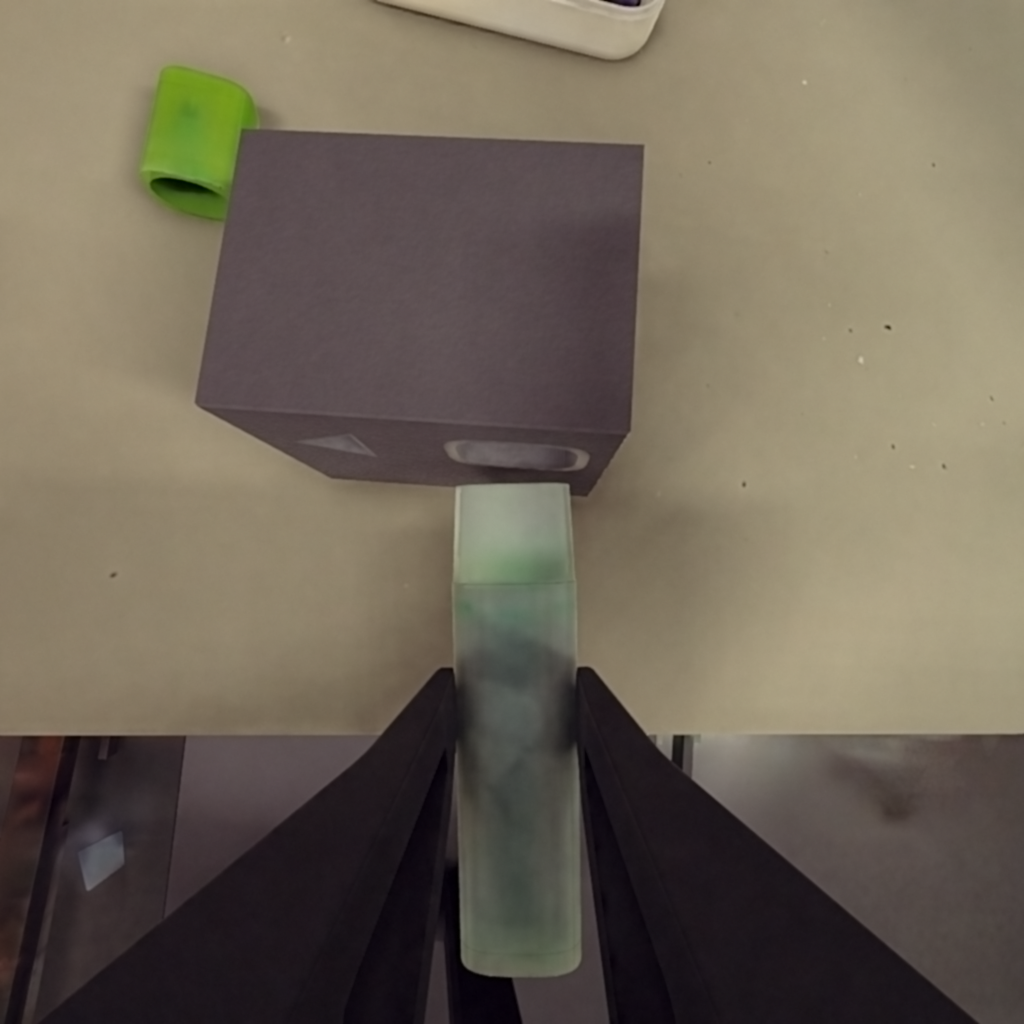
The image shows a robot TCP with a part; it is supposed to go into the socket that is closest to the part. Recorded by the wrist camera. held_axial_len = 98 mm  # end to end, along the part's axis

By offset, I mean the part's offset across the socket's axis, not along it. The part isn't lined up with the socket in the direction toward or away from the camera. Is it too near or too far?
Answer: Too near

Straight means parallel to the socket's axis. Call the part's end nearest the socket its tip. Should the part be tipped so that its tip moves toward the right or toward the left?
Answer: Its tip should move toward the right.

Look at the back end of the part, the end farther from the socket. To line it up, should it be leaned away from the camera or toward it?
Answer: Toward it
